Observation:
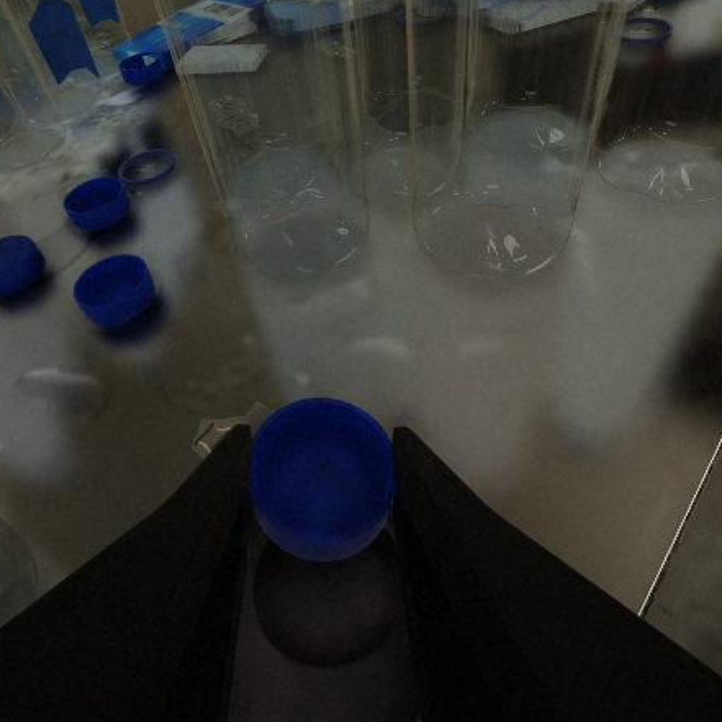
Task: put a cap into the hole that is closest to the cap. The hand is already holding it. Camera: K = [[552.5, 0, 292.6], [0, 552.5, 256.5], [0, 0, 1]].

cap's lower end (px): [320, 488]
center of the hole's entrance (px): [324, 570]
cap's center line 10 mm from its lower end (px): [321, 465]
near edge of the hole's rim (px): [354, 662]
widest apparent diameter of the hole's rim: 178 px
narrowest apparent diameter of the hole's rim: 159 px
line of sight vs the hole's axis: 19°
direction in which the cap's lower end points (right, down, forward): [0.02, 0.73, 0.68]
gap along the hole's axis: 7.7 mm
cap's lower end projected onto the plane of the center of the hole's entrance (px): [325, 504]
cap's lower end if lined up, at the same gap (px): [319, 556]
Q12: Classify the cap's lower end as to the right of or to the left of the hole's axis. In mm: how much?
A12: 4.6 mm right
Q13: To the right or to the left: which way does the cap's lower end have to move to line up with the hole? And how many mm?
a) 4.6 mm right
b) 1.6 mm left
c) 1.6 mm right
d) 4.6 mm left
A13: d
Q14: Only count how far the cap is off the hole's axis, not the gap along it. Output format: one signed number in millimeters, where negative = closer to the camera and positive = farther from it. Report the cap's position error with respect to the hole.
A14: 12.3
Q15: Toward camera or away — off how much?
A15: 12.3 mm away from the camera.
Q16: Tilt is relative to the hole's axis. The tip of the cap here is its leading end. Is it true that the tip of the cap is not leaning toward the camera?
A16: Yes
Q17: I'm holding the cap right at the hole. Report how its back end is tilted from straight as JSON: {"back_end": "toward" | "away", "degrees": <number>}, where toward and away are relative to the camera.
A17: {"back_end": "toward", "degrees": 3}
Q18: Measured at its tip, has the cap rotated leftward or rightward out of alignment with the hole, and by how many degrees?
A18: Leftward, 8°
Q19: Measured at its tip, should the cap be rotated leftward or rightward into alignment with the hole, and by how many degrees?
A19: Rightward, 8°
